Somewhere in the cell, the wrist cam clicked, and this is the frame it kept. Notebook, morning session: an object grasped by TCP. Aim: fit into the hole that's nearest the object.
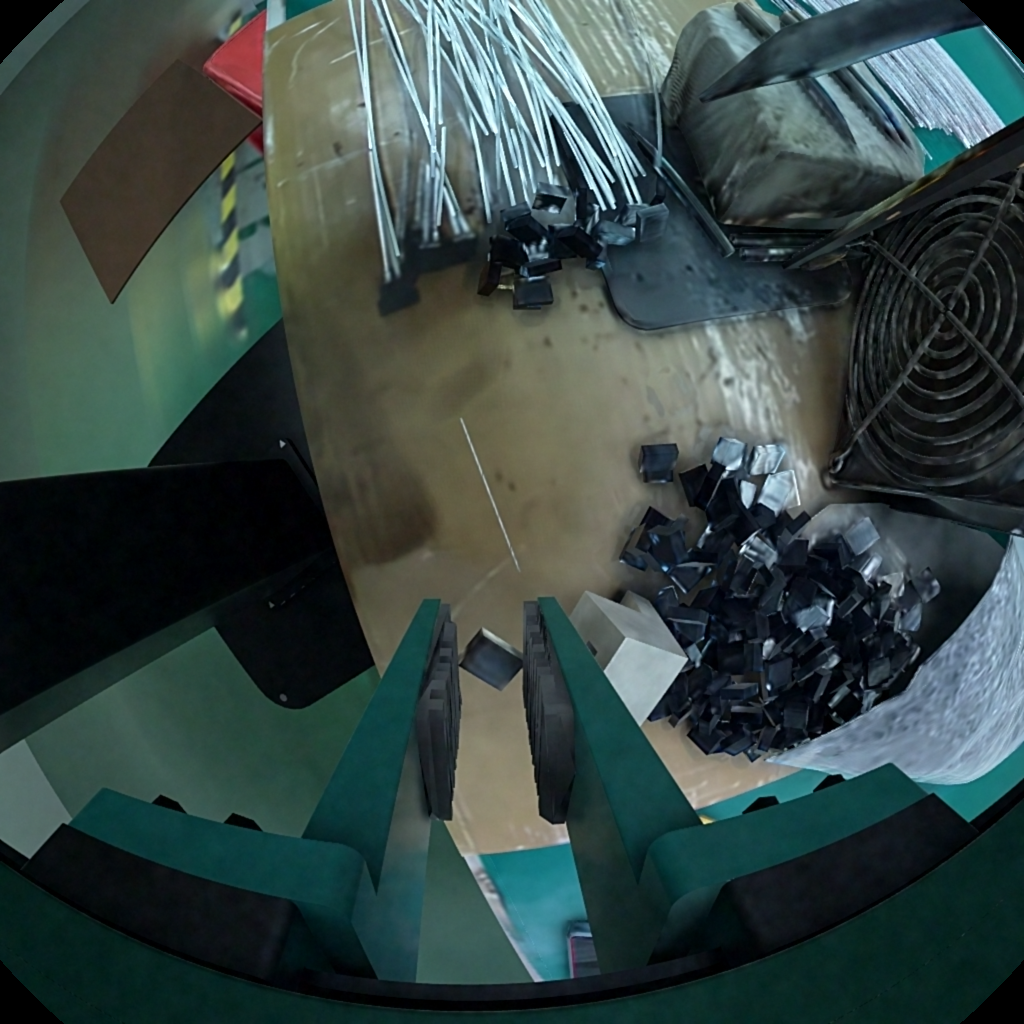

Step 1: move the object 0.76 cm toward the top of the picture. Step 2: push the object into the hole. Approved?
No. Tilt the object's rear end 13 degrees toward the bottom of the picture and 3 degrees toward the viewer, pivoting on its leading end. Then make that move, and slide it straight in.
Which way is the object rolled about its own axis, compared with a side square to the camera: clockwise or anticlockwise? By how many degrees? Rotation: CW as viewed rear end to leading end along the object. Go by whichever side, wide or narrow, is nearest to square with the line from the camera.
Clockwise, 21 degrees
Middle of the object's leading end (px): (512, 672)
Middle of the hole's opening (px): (582, 663)
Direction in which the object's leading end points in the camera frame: [0.78, 0.59, 0.22]
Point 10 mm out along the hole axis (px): (551, 653)
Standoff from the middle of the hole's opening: 1.89 cm
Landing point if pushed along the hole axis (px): (572, 689)
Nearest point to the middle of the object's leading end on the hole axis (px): (522, 643)
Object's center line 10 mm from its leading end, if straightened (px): (476, 661)
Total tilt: 14 degrees
